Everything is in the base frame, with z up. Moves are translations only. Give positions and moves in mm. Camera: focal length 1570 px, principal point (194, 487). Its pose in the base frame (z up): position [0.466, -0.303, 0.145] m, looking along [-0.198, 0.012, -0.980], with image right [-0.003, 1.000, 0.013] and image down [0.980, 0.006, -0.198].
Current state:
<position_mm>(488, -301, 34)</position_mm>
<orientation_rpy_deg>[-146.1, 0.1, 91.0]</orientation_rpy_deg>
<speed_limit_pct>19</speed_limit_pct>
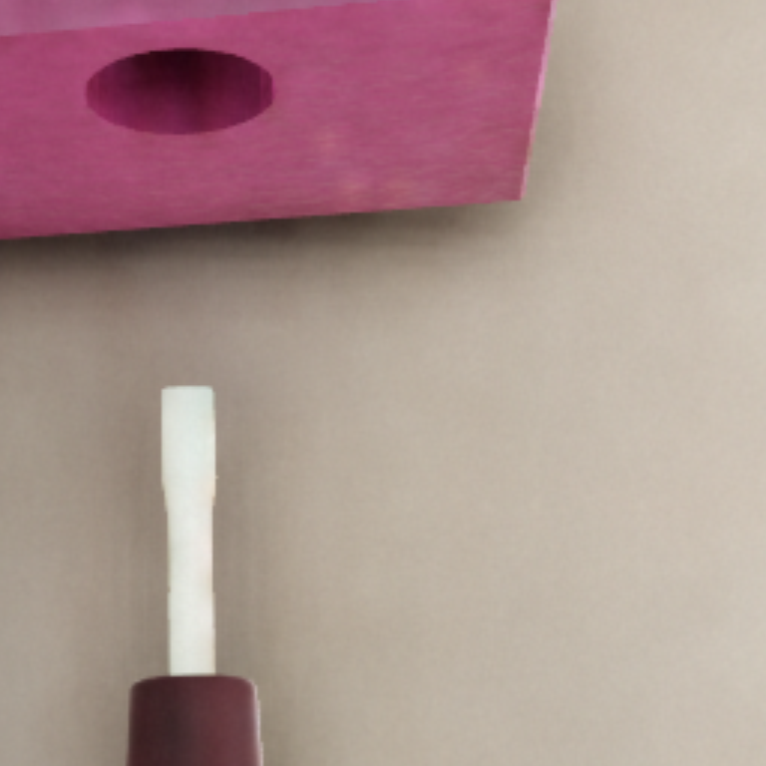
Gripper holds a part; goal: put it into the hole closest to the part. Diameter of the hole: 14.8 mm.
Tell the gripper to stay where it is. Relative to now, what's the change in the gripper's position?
(0, 0, 0)
